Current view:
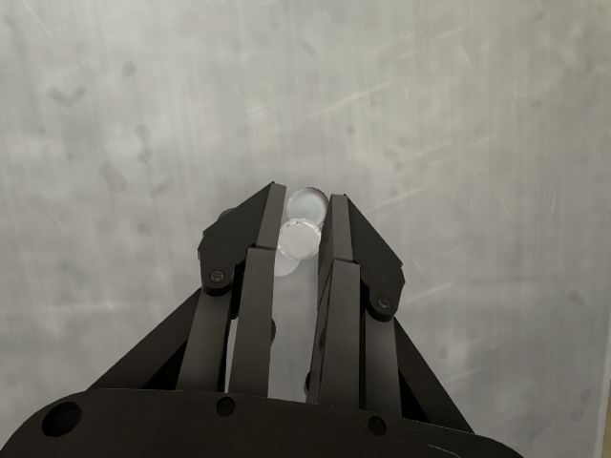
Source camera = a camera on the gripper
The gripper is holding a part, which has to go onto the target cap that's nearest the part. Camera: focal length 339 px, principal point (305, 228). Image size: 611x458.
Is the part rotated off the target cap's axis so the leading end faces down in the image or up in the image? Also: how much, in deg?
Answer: Unclear from this view: somewhere between 27 deg up and 10 deg down. I'd look again from closer, or from another side.
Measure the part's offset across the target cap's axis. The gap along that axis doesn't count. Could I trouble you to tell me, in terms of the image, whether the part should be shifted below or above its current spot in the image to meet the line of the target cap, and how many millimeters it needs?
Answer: Above, 12.3 mm
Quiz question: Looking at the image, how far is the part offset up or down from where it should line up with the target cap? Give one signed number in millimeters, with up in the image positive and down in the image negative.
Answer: -12.3 mm
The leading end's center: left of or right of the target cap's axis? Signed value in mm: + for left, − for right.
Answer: 4.1
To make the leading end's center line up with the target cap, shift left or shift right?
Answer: right
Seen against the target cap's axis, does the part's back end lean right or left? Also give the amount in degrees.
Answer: Can't tell exactly from this view: somewhere between 30 deg left and 6 deg right. A closer look or another angle would help.
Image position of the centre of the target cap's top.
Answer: (308, 209)
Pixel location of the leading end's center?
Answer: (299, 238)
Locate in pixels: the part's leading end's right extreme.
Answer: (321, 238)
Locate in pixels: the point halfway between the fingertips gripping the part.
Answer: (303, 218)
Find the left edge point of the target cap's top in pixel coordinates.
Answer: (286, 209)
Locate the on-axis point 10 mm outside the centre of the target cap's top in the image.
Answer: (310, 211)
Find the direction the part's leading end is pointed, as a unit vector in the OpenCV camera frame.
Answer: [-0.04, -0.42, 0.91]
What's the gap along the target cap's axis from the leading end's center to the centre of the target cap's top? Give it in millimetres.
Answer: Unclear when looking along the axis: roughly 0 to 7 mm. A look from the side would help.
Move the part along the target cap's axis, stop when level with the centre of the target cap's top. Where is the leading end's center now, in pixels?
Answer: (299, 237)
